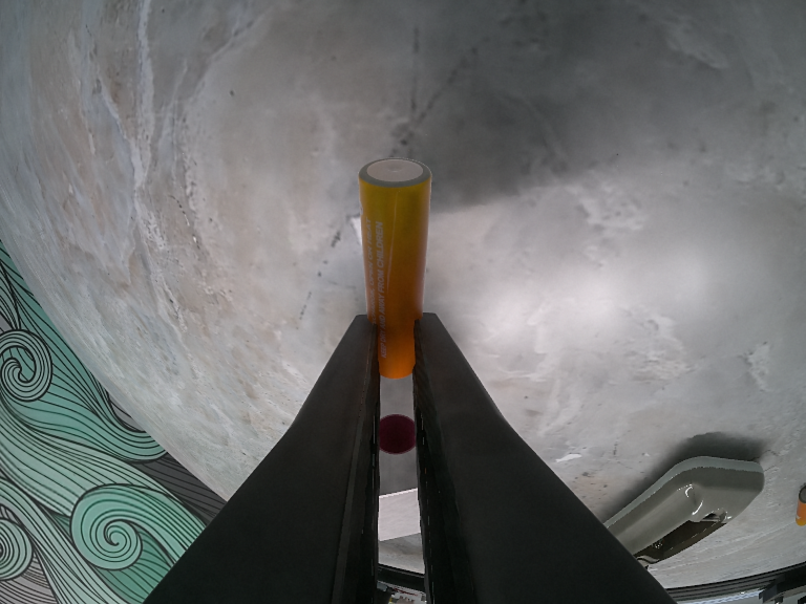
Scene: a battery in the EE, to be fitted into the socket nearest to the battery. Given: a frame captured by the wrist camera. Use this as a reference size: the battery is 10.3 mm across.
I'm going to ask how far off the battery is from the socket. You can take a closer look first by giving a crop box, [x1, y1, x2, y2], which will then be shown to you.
[230, 200, 570, 540]
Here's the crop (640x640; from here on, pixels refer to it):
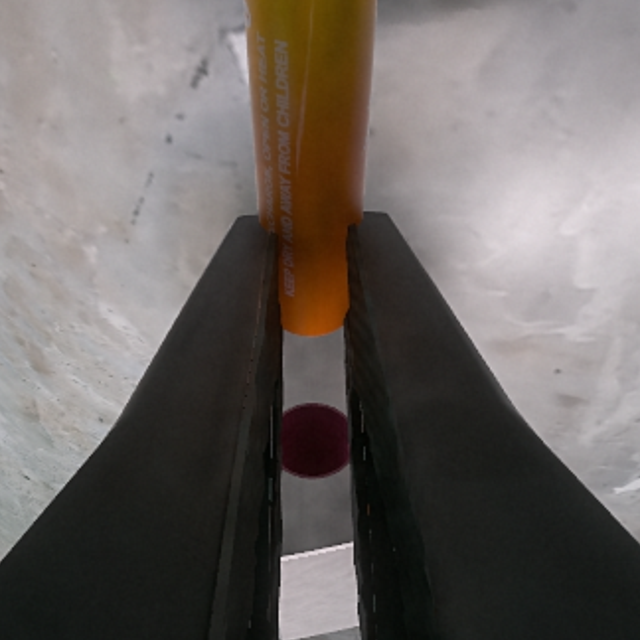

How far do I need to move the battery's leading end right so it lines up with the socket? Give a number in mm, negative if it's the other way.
0

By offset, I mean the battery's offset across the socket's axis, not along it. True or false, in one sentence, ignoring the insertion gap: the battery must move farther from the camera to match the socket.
False, it must not move farther from the camera.

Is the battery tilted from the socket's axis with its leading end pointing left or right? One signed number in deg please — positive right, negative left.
0

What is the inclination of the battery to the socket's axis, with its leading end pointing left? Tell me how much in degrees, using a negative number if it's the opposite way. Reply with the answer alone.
0

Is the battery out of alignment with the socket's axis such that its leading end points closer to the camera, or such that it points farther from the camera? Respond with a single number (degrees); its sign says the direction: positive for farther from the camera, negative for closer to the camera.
4

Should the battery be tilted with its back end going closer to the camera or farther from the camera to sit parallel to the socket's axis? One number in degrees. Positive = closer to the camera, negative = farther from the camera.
-4
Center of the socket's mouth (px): [312, 439]
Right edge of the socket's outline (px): [354, 438]
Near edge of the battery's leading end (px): [311, 344]
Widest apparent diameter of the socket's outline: 83 px
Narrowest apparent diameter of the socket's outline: 70 px
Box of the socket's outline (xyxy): [271, 405, 354, 475]
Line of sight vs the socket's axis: 30 deg
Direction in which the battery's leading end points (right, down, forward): [-0.01, 0.72, 0.69]
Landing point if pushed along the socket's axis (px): [313, 426]
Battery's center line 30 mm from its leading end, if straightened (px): [307, 80]
